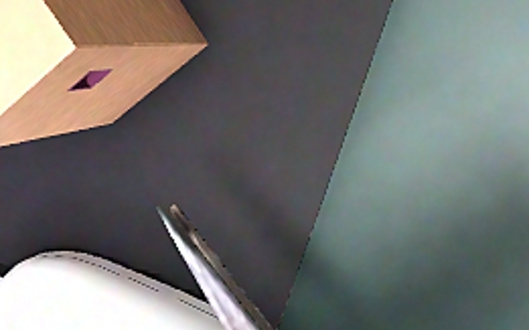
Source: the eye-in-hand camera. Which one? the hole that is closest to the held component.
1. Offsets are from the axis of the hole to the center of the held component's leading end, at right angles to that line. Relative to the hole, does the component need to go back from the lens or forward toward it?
Back from the lens, 2.8 mm.
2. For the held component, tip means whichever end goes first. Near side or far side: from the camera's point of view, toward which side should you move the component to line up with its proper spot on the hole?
Far side
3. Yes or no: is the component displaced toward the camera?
Yes
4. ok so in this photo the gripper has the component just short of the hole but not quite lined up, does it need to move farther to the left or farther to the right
farther to the right
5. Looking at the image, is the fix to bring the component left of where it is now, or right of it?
The fix is to bring it right.
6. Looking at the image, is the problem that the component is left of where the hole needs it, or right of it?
It's left of it.
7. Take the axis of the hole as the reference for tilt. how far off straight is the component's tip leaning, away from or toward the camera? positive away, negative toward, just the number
+12°
